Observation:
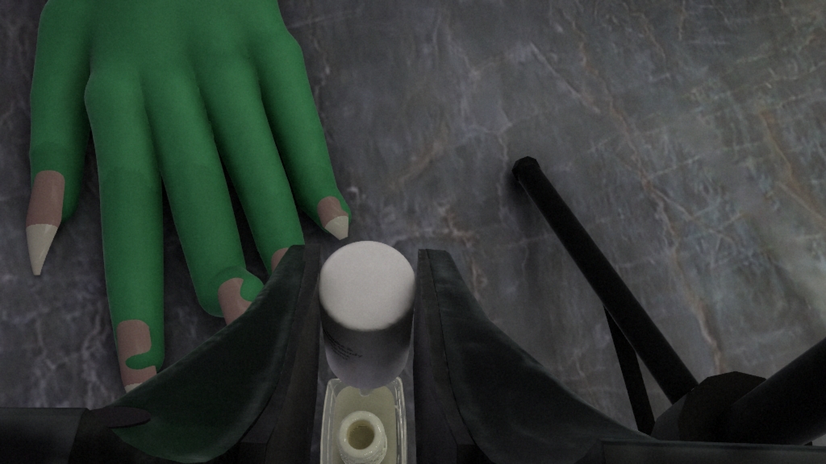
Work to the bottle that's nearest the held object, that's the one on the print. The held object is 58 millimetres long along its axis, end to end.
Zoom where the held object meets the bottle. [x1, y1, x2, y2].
[310, 324, 450, 464]
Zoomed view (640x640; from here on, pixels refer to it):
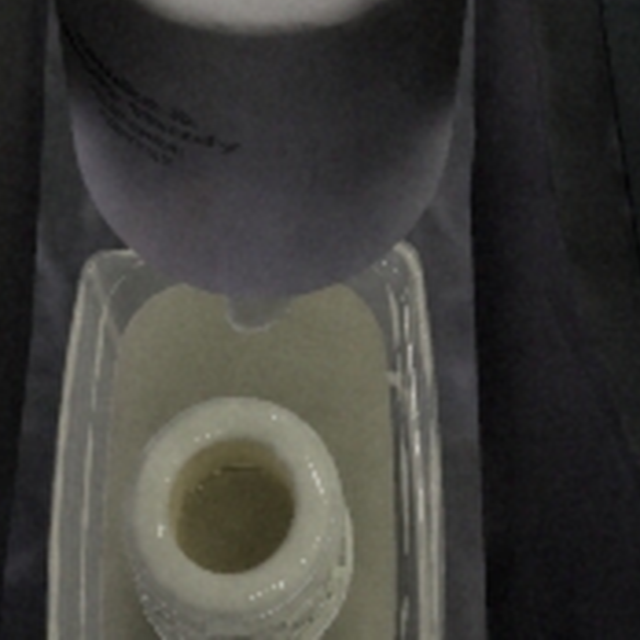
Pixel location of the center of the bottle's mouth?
[231, 504]
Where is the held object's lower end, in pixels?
[264, 305]
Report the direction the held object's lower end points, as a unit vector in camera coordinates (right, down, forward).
[-0.04, 0.45, 0.89]
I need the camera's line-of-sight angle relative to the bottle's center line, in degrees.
12
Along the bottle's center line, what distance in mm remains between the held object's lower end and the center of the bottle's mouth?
Can't tell exactly from nearly end-on: about 7 to 28 mm. A side view would help.
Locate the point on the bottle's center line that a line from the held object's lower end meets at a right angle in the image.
[221, 415]
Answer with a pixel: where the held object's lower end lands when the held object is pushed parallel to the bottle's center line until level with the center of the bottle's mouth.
[271, 403]
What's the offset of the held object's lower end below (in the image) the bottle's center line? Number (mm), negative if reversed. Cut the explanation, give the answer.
-5.2
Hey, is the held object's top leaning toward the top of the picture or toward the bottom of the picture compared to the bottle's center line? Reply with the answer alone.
up
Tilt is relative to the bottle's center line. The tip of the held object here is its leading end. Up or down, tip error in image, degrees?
Down 2°
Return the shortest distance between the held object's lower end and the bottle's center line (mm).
5.6
